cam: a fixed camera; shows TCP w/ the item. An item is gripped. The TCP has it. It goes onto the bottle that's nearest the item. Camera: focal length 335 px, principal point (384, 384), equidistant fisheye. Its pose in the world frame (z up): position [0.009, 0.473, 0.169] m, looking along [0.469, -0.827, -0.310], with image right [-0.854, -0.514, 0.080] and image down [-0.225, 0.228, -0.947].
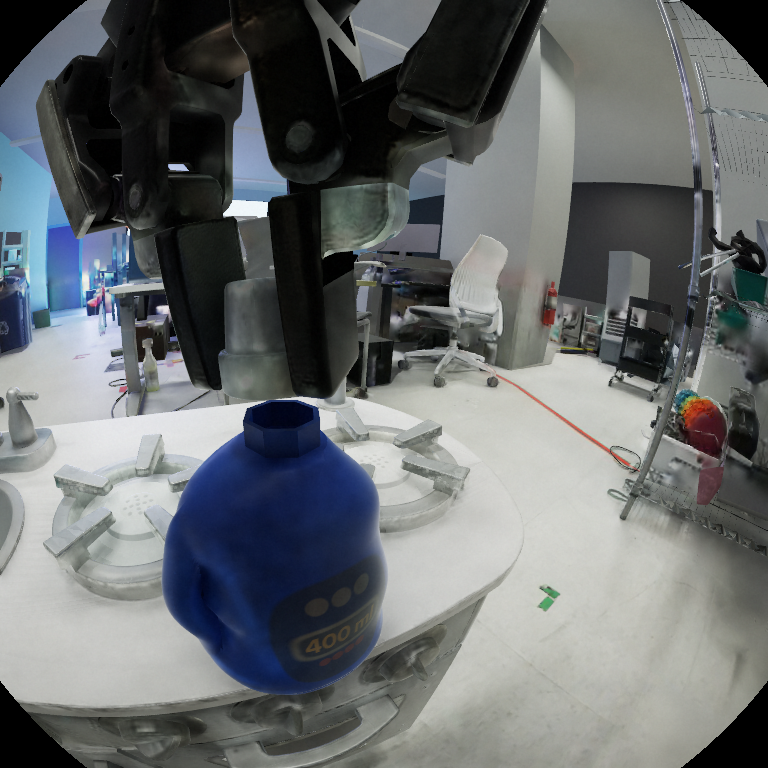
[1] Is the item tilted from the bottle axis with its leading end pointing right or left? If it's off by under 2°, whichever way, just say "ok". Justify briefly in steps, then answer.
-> Leading end at (275, 384)
20 mm back along its center line: (267, 295)
If it were straight, that would be at (275, 295)
The difference has a component of 8.4 px left
At about 4.55 px/mm, that's 8.4 / 4.55 = 1.8 mm
Its top leans asin(1.8 / 20) = 5° that way, so its leading end points right
Answer: right
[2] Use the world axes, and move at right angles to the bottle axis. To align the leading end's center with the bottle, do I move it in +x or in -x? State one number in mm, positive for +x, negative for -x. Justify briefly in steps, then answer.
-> Move right ≈ 1.3 mm, along [-0.66, -0.75, 0.00]
Move away from the camera ≈ 1.3 mm, along [0.75, -0.66, 0.00]
x: 1.3 × -0.66 + 1.3 × 0.75 = 0.1 mm
Answer: 0.1
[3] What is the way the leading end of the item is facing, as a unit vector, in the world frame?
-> [-0.10, -0.04, -0.99]
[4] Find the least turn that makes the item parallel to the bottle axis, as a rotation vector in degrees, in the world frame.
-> [2, -6, 0]
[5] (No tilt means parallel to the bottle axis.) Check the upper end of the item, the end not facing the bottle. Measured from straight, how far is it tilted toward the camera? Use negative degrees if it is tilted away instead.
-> -3°
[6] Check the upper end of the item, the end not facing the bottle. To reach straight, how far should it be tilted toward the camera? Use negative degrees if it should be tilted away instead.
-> 3°
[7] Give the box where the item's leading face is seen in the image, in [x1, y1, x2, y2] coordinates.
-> [223, 370, 328, 402]
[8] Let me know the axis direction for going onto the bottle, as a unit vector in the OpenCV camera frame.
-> [-0.08, 0.95, 0.31]
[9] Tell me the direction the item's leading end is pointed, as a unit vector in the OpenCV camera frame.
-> [0.02, 0.96, 0.29]
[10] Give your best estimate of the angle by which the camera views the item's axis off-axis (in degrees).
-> 74
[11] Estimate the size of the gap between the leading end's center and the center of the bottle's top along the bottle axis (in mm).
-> 8.0
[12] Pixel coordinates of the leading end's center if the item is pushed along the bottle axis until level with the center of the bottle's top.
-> (276, 416)
